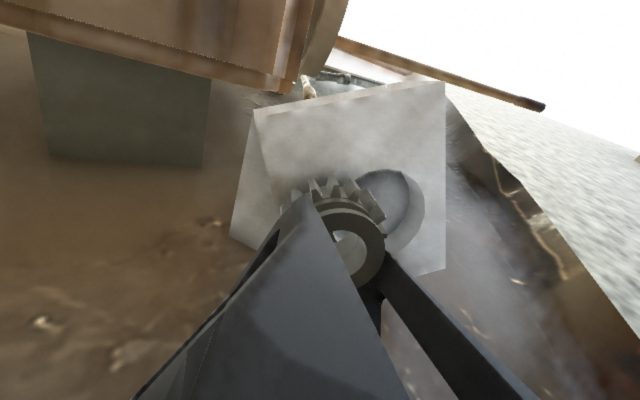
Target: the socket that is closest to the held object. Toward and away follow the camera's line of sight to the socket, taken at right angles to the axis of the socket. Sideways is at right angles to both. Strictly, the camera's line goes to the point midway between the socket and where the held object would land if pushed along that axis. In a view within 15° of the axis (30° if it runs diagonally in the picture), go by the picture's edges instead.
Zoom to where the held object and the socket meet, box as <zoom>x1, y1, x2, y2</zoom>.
<zoom>90, 50, 440, 400</zoom>
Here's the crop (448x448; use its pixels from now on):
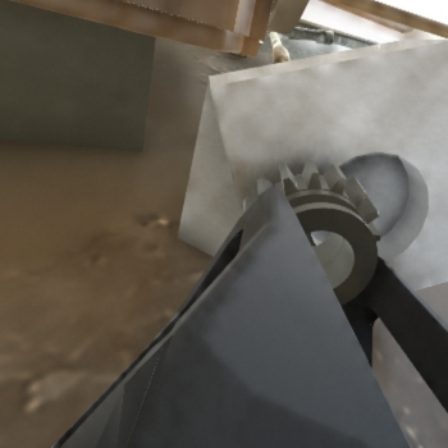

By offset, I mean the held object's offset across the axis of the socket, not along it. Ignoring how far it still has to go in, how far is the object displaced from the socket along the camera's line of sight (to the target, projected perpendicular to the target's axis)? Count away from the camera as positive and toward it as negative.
-13 mm

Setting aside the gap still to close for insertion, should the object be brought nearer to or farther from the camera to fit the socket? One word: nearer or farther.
farther

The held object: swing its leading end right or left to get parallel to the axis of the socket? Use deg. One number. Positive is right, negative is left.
-5

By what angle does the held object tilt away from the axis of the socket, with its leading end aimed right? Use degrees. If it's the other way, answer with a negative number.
5

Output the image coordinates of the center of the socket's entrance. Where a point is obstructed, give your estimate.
[370, 213]

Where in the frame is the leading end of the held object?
[305, 221]

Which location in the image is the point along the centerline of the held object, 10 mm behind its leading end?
[310, 238]

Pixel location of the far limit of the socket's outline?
[399, 255]

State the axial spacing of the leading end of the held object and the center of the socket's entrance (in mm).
2

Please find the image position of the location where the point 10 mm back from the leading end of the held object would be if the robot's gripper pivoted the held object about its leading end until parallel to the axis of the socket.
[314, 237]

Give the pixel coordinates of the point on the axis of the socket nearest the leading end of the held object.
[373, 216]

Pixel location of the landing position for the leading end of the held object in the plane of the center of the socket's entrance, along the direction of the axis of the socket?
[303, 218]
